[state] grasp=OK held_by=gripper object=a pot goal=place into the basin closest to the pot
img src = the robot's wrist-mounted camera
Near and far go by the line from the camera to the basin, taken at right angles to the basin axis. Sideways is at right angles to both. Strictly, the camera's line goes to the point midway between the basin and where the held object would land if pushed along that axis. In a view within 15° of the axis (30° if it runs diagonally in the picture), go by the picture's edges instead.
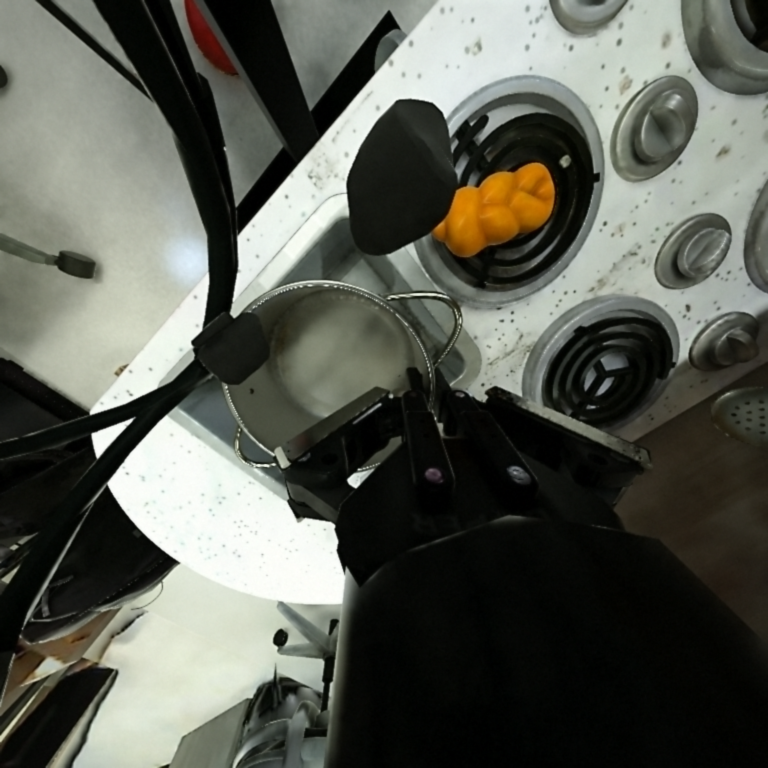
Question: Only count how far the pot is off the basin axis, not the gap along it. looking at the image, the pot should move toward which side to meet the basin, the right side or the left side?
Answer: the left side

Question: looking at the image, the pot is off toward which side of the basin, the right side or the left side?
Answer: the right side

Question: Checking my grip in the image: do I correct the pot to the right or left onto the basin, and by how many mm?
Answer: Left, 9.2 mm

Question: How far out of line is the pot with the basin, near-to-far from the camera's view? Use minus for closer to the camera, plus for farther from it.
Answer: -31.7 mm

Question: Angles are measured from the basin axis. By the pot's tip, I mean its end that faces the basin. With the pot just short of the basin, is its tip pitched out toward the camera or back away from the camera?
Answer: Out toward the camera
